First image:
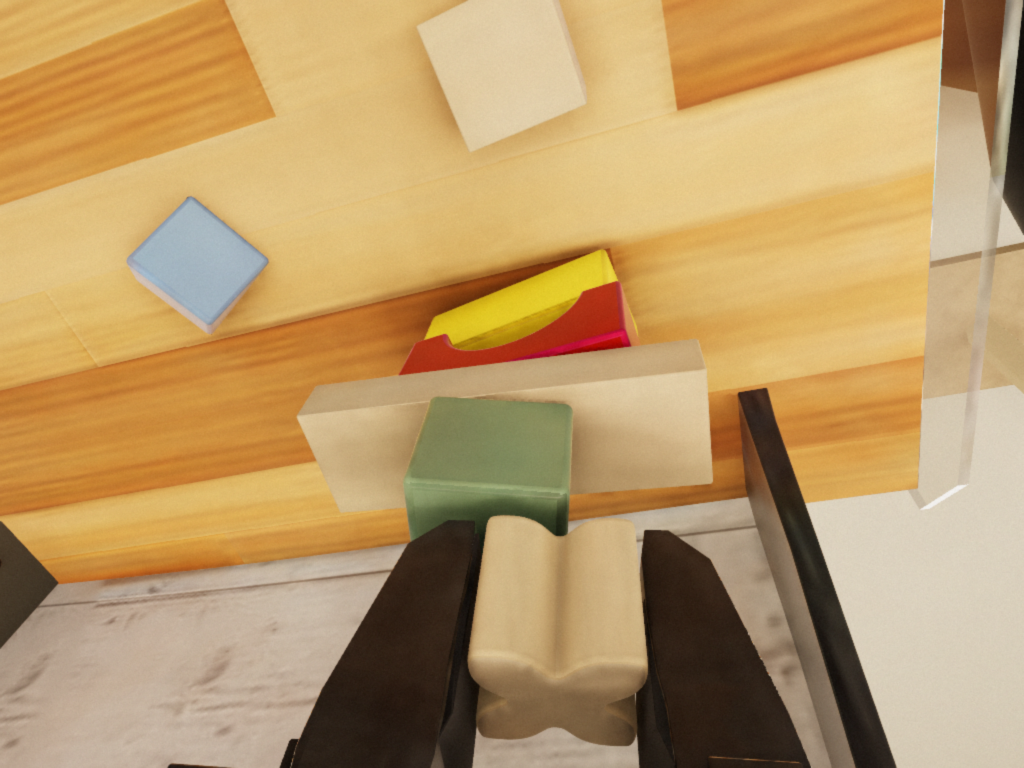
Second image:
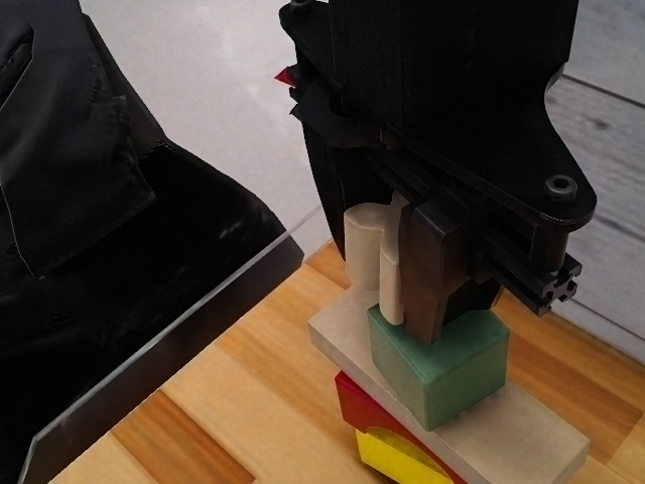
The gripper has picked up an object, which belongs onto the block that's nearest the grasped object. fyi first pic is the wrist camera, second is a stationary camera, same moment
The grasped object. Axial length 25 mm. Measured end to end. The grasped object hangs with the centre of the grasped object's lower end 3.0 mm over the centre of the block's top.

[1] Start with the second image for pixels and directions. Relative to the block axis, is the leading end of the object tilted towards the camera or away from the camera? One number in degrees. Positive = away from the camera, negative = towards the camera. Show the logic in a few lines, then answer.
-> Leading end at (403, 283)
10 mm back along its center line: (404, 258)
If it were straight, that would be at (402, 260)
The difference has a component of 1.8 px away from the camera
At about 2.79 px/mm, that's 1.8 / 2.79 = 0.6 mm
Its rear end leans asin(0.6 / 10) = 3° that way, so its leading end points towards the camera
Answer: -3
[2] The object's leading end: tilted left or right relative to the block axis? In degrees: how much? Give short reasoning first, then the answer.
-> Leading end at (403, 283)
10 mm back along its center line: (404, 258)
If it were straight, that would be at (402, 260)
The difference has a component of 2.3 px right
At about 3.68 px/mm, that's 2.3 / 3.68 = 0.6 mm
Its rear end leans asin(0.6 / 10) = 3° that way, so its leading end points left
Answer: Left, 3°
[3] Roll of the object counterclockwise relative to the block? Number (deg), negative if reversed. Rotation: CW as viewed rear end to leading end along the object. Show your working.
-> Across its leading end, its midline runs from (367, 301) to (438, 265)
Matched to the block, that would run from (366, 301) to (438, 266)
So it's rolled about 1° counterclockwise
Answer: +1
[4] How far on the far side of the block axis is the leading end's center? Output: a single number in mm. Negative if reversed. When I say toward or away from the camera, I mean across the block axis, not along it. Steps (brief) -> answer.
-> The second image: leading end at (403, 283), block at (436, 317)
The first image: leading end at (559, 560), block at (486, 549)
Let g be the gap along the axis, d the offset away from the second image's camera, and s the offset to the right in the second image
s ≈ -8.9 mm
In the second image it looks 9.6 mm out along the axis: 0.59 g + 0.81 d + 0.03 s = 9.6
In the first image it looks 12.8 mm across the axis (right is positive): 0.9 d - 0.43 s = 12.8
Solving: g = 3.0 mm, d = 10.0 mm
Answer: +10.0
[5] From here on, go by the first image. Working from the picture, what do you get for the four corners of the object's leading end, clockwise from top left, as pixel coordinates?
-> (485, 510), (636, 515), (625, 606), (493, 599)
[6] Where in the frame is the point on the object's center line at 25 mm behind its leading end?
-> (555, 705)
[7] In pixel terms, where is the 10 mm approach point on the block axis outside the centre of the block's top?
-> (478, 594)
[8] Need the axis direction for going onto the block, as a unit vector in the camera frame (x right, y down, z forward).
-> [0.10, -0.53, 0.84]
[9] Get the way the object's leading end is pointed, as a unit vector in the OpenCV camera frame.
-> [0.08, -0.60, 0.79]
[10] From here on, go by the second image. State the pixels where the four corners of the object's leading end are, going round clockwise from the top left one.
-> (343, 274), (413, 241), (465, 291), (392, 330)
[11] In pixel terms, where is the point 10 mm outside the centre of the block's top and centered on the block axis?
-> (436, 295)
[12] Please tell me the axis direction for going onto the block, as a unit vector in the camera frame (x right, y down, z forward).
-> [0.11, 0.67, 0.74]
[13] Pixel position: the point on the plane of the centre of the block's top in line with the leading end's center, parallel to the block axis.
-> (403, 289)
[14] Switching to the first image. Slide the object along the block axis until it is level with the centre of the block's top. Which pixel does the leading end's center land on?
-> (560, 547)
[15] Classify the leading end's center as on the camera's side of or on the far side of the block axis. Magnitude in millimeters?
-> Camera's side, 2.8 mm
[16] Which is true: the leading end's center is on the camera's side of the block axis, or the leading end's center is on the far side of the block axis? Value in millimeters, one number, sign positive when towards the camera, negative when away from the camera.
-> +2.8
